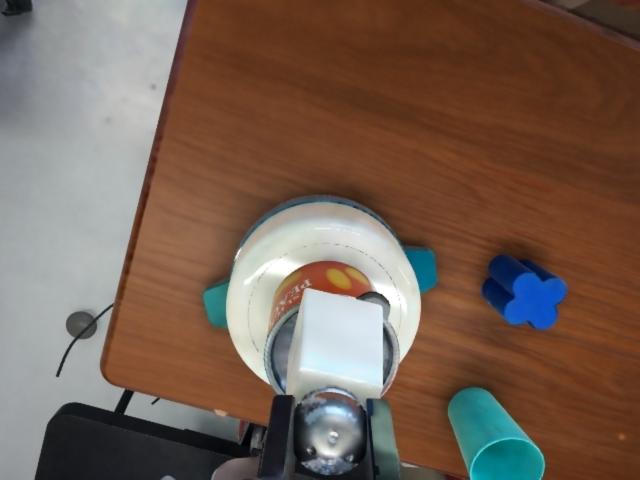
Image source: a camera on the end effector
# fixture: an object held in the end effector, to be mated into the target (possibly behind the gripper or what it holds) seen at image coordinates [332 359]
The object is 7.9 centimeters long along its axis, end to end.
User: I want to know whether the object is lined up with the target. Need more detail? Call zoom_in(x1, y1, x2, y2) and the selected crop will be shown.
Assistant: zoom_in(120, 130, 470, 480)
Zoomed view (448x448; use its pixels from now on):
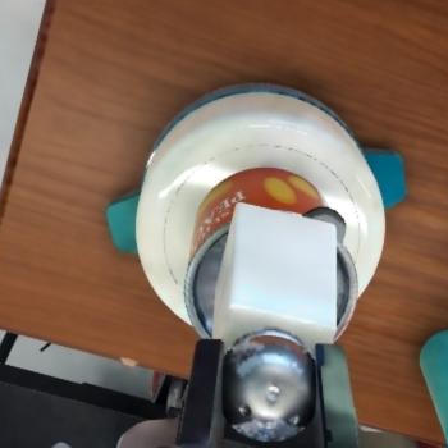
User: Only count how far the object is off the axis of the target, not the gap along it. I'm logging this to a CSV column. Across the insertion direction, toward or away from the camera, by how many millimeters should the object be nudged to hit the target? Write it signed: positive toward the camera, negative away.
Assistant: -18.1
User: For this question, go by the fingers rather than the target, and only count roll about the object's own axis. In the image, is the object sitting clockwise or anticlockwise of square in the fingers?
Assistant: clockwise
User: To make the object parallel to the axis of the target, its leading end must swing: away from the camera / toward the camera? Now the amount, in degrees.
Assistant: 0 degrees
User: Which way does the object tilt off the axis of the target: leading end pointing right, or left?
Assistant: right
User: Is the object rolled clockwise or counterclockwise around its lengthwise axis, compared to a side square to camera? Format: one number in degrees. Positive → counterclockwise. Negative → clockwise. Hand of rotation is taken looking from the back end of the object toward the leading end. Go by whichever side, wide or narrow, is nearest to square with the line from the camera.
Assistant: -11
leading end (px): [274, 256]
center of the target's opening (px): [271, 293]
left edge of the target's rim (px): [194, 304]
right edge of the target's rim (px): [349, 282]
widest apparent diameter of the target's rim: 156 px
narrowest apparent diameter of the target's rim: 139 px
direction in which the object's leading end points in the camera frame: [0.05, -0.27, 0.96]
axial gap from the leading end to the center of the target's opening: 7.1 mm
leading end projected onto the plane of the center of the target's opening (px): [273, 247]
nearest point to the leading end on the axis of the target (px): [272, 303]
